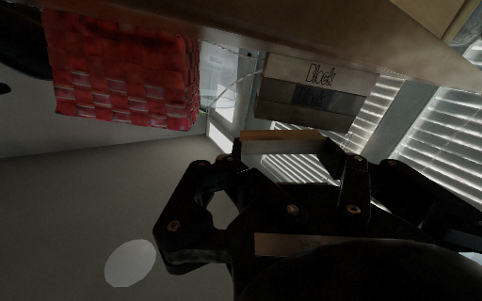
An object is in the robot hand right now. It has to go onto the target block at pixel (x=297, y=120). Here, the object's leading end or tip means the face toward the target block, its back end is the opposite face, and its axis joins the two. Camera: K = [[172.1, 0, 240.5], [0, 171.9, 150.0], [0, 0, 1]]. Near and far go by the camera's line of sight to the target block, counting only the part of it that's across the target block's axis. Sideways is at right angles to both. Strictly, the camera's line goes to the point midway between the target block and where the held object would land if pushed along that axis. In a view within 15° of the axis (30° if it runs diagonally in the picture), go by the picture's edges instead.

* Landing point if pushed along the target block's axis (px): (286,116)
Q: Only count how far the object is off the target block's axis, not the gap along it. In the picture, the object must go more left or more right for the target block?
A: More right
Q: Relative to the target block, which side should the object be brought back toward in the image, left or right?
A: Right
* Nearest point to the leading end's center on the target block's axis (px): (290,139)
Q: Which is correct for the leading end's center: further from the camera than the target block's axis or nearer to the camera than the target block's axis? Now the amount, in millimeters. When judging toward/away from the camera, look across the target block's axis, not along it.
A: Can't tell exactly from this view: somewhere between 0.0 mm and 13.0 mm further. I'd look again from closer, or from another side.
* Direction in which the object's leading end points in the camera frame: [-0.02, -0.88, -0.47]
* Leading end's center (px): (280,134)
